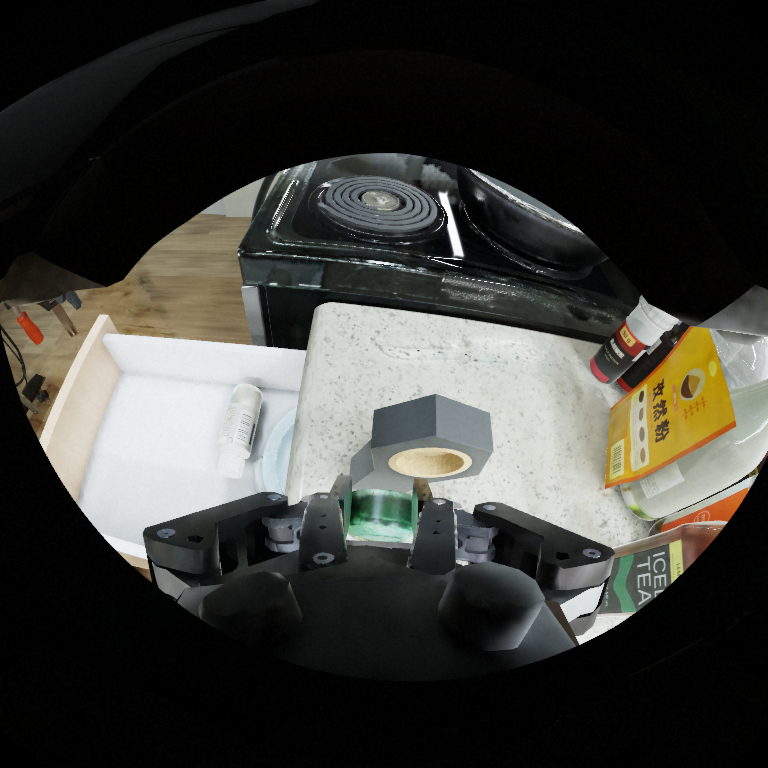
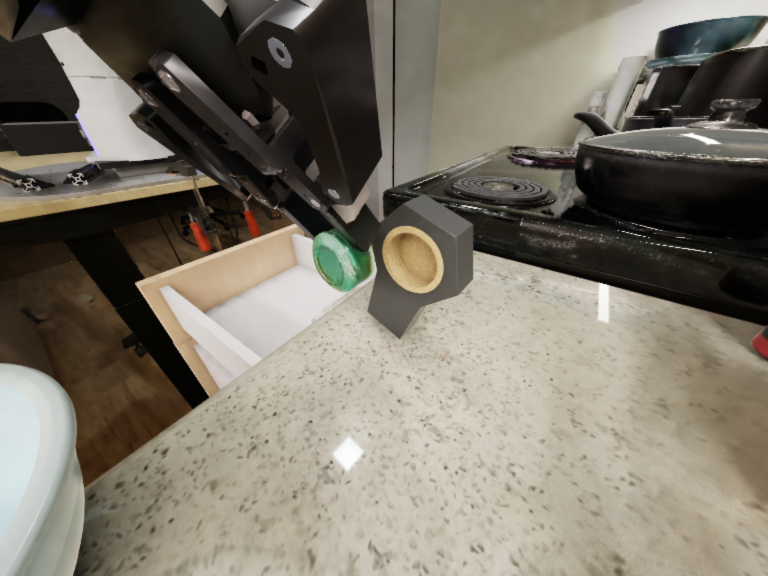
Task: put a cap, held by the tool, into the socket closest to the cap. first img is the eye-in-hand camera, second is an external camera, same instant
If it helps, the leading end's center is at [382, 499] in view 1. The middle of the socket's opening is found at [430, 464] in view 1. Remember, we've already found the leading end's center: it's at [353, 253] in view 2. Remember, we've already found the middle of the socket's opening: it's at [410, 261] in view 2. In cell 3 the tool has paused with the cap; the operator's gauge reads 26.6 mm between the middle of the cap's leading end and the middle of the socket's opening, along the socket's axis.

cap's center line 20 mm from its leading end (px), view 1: [379, 534]
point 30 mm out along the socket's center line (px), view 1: [429, 512]
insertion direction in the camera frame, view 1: [0.06, -0.83, 0.55]
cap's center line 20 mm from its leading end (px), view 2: [331, 264]
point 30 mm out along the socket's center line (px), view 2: [384, 279]
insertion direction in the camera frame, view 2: [0.61, -0.46, 0.64]
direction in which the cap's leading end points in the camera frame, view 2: [0.63, -0.45, 0.64]
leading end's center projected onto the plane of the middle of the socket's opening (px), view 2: [378, 240]
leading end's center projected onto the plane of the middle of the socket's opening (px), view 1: [385, 454]
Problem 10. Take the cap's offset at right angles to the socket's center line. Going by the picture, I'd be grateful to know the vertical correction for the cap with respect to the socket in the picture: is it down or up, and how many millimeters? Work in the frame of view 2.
Down, 25.3 mm
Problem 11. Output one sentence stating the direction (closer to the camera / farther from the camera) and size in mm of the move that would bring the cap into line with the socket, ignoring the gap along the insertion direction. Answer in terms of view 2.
Move it 16.5 mm closer to the camera.
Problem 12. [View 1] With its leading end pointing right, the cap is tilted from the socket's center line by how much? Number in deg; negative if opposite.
+1
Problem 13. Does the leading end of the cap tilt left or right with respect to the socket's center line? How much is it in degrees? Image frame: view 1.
right, 1 deg
